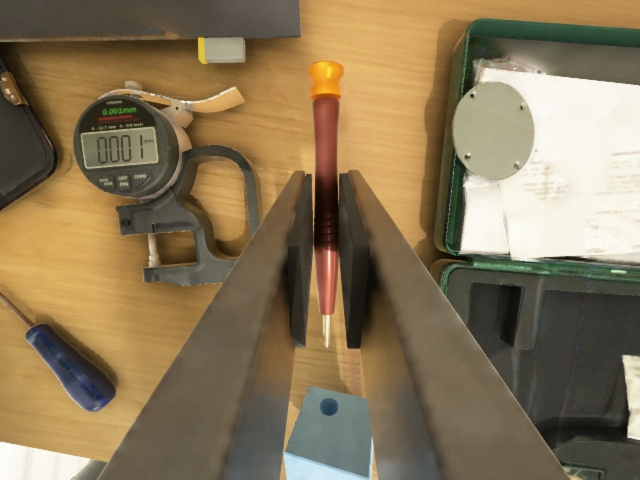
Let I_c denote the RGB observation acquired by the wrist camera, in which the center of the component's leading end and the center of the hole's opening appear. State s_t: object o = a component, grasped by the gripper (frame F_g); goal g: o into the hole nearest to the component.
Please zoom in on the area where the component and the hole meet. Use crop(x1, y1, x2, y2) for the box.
crop(230, 290, 400, 460)
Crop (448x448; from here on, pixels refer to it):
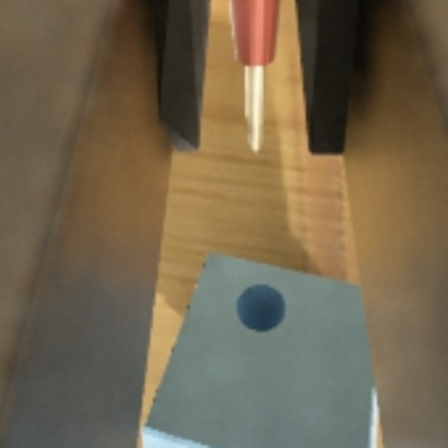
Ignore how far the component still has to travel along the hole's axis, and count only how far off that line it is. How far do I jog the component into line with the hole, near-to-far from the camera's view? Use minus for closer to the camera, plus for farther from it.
-3.1 mm
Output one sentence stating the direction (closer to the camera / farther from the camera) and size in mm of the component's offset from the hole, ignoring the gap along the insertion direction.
The component is 3.1 mm farther from the camera.
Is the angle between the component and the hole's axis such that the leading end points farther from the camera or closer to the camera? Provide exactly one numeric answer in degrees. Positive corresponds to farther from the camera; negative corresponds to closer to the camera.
-1
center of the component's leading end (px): [256, 154]
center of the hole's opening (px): [261, 307]
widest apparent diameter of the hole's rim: 49 px
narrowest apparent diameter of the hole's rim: 47 px
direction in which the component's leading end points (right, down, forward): [0.01, 0.96, 0.29]
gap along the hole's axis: 31.5 mm
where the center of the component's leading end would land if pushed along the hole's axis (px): [260, 291]
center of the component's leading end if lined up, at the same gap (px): [256, 167]
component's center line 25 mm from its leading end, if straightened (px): [252, 26]
